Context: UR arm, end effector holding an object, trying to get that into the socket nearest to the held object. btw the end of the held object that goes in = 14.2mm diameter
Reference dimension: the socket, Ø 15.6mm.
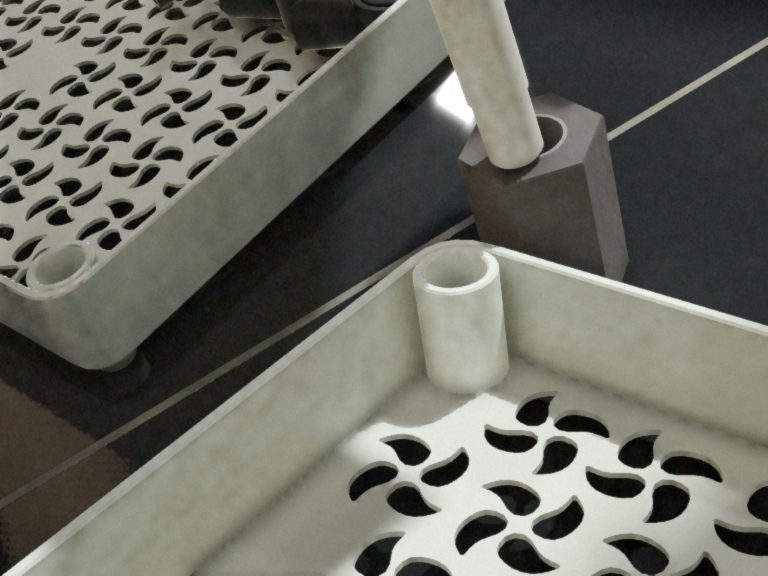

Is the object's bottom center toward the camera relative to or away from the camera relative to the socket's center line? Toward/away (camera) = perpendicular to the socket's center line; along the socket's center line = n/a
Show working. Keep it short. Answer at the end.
Bottom at (517,153), socket at (529,136)
Gap along the axis ≈ 0.8 mm
Pushed straight in, it lands at (517,155)
Its miss has a component of 15.6 px toward the camera
Scale that way ≈ 2.57 px/mm
Offset = 15.6 / 2.57 = 6.1 mm
So: Toward
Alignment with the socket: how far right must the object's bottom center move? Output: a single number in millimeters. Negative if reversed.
+3.6
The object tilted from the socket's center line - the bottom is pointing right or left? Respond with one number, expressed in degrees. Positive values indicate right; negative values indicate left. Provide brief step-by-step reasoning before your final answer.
Bottom at (517,153)
30 mm back along its center line: (480,43)
If it were straight, that would be at (490,42)
The difference has a component of 9.6 px left
At about 4.76 px/mm, that's 9.6 / 4.76 = 2.0 mm
Its upper end leans asin(2.0 / 30) = 4° that way, so its bottom points right
So: +4
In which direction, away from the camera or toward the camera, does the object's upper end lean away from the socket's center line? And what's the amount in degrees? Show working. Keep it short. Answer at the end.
If it were straight, the object would be seen about 54° from end-on
It's seen about 55° from end-on
Its upper end leans 55 - 54 = 1° away from the camera, so its bottom points toward the camera
So: Away, 1°
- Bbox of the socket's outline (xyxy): [496, 116, 563, 157]
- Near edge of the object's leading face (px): (520,169)
